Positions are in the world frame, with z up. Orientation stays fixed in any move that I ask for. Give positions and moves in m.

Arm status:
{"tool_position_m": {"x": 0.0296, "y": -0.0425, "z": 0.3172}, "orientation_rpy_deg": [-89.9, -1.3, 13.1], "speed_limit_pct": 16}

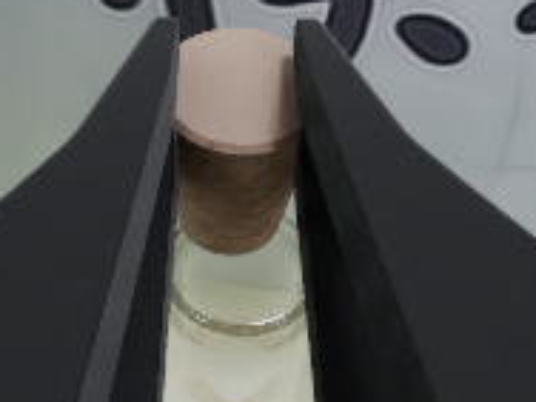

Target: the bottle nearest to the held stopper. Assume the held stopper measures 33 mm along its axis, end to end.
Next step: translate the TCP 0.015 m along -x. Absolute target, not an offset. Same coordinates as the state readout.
{"x": 0.0146, "y": -0.0425, "z": 0.3172}
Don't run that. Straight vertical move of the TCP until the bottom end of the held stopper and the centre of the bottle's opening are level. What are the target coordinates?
{"x": 0.0296, "y": -0.0425, "z": 0.3036}
